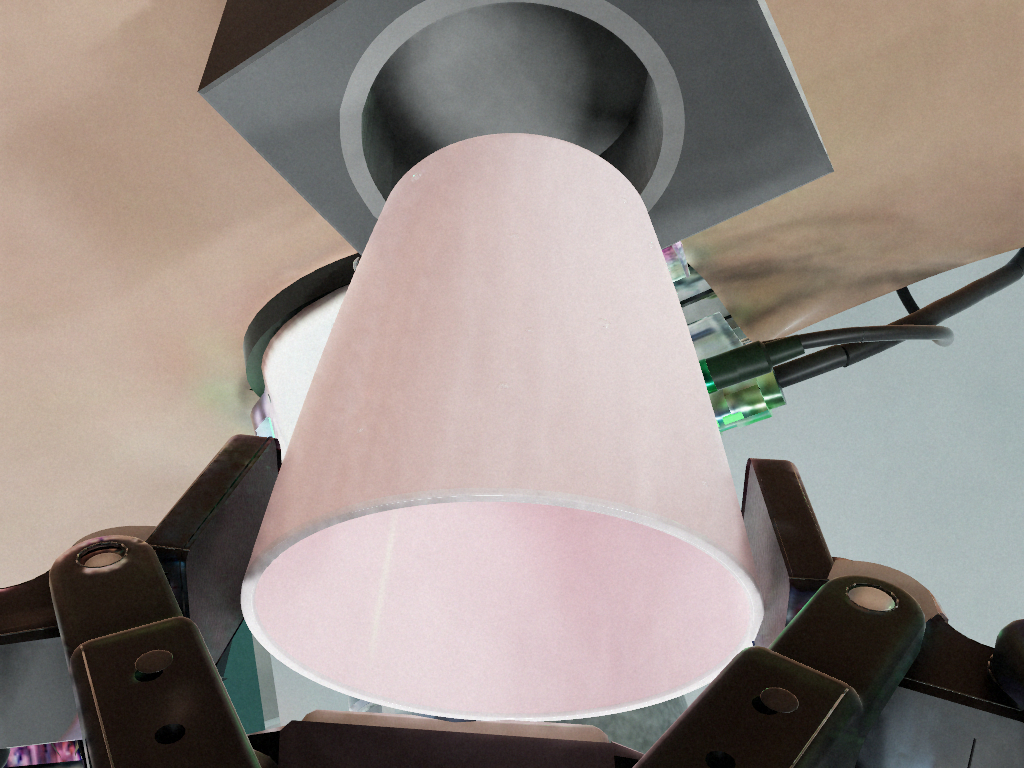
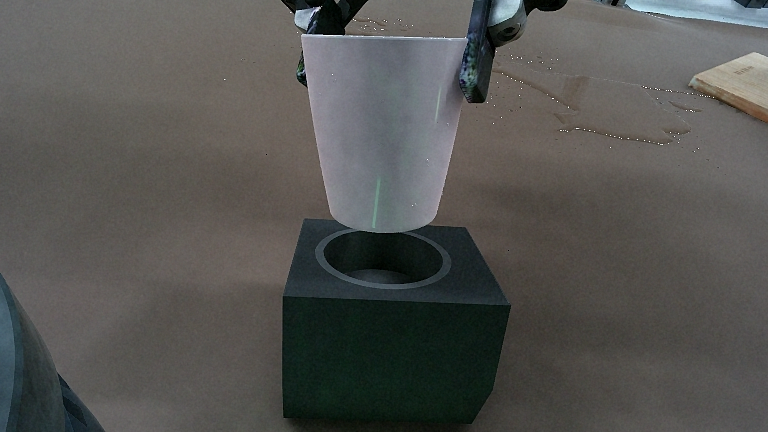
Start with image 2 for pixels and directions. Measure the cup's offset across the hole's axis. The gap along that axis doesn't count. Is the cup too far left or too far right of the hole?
left
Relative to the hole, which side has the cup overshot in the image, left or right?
Left
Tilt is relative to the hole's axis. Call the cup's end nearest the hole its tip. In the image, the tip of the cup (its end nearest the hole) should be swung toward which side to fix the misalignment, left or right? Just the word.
left
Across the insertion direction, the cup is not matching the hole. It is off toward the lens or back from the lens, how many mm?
Toward the lens, 4.0 mm.
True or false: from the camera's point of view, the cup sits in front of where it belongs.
True
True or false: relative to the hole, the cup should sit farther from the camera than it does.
True
